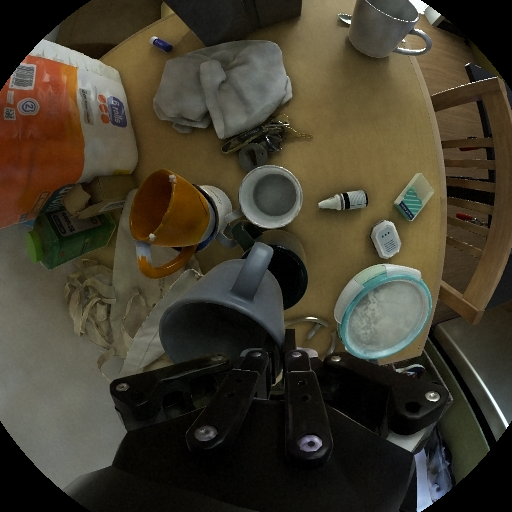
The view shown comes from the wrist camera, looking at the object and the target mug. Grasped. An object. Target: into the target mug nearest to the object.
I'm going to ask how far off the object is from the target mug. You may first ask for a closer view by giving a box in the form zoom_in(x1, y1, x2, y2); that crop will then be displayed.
zoom_in(120, 210, 320, 410)
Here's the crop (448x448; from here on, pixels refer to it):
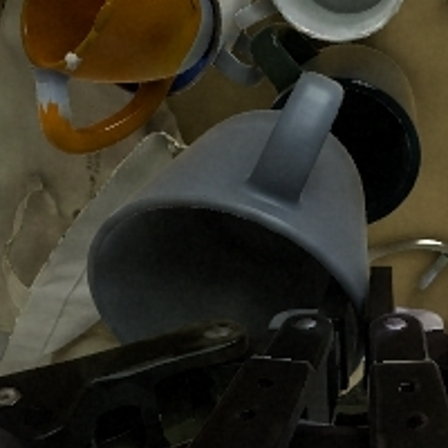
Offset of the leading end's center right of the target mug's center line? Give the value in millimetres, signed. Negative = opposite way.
-24.0
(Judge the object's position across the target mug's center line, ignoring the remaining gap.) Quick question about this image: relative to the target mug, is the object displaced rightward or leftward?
It's displaced leftward.
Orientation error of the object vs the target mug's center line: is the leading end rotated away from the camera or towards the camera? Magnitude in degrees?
0 degrees
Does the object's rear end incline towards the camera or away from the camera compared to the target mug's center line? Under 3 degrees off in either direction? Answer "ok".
ok
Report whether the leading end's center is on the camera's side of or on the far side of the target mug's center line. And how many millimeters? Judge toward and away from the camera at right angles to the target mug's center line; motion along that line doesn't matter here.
6.9 mm to the camera's side
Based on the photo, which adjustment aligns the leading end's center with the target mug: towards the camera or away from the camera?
Away
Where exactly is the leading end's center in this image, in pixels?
[275, 188]
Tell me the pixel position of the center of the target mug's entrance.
[336, 160]
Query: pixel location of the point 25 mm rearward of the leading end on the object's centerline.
[262, 219]
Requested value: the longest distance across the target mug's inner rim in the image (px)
150
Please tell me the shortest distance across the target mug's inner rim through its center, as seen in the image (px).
135
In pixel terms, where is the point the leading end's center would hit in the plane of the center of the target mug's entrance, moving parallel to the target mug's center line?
[299, 135]
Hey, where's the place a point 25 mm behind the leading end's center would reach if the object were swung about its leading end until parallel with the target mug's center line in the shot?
[261, 218]
